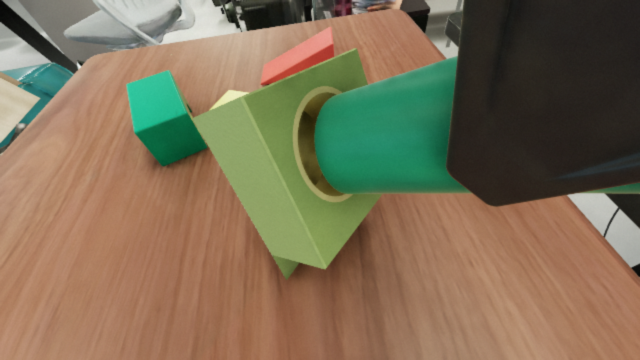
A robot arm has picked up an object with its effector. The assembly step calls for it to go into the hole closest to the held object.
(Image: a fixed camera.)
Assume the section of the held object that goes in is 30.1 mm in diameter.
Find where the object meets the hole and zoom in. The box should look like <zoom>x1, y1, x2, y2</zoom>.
<zoom>240, 60, 500, 320</zoom>
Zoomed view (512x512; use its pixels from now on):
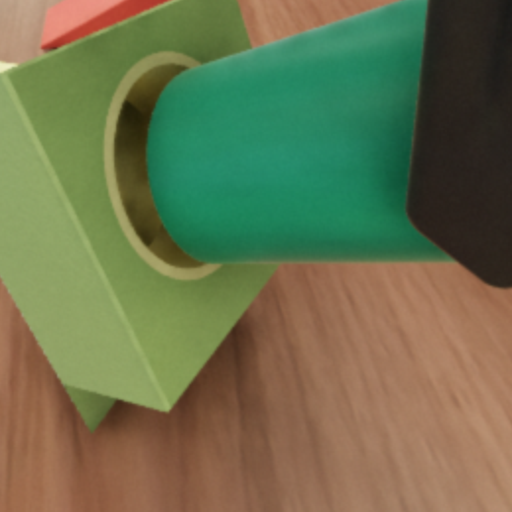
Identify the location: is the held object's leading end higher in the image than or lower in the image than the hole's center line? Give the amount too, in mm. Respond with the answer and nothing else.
lower, 0.5 mm
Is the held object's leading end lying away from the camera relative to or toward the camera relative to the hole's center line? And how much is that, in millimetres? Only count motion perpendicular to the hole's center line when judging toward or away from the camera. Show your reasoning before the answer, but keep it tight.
Leading end at [209, 167], hole at [188, 167]
Gap along the axis ≈ 1.6 mm
Pushed straight in, it lands at [201, 168]
Its miss has a component of 12.5 px away from the camera
Scale that way ≈ 4.0 px/mm
Offset = 12.5 / 4.0 = 3.1 mm
=> away, 3.1 mm
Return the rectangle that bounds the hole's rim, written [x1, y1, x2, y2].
[113, 63, 244, 268]
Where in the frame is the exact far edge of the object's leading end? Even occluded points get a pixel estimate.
[258, 160]
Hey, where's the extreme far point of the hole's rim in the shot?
[243, 159]
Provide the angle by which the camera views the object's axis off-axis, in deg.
54°
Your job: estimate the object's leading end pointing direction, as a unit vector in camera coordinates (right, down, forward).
[-0.74, 0.02, 0.67]
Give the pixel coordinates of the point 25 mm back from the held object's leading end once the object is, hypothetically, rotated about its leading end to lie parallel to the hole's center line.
[372, 144]
